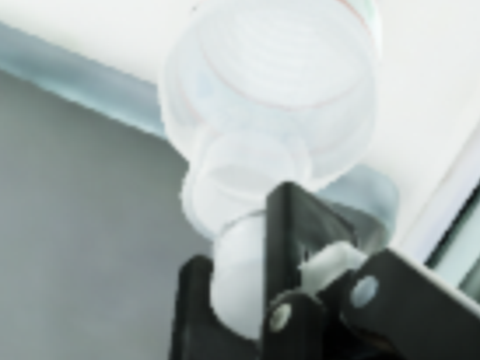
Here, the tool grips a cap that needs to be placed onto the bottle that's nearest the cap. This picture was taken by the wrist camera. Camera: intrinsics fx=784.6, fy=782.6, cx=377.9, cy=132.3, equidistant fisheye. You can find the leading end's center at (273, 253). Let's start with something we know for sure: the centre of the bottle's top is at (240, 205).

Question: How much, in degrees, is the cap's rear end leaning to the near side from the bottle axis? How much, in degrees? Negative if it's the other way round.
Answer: 3

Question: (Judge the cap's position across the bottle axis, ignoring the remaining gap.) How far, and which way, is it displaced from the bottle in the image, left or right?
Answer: 9.6 mm right

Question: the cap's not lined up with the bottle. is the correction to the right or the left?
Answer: to the left

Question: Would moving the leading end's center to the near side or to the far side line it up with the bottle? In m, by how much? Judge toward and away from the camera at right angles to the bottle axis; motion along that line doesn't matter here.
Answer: 0.0086 m to the near side

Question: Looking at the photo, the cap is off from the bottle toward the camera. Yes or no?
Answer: No
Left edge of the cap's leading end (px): (213, 242)
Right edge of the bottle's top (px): (288, 216)
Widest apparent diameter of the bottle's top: 99 px
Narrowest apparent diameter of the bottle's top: 76 px
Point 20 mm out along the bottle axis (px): (224, 266)
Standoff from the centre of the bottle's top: 0.0038 m
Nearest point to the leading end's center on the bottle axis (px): (237, 216)
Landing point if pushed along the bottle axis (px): (275, 242)
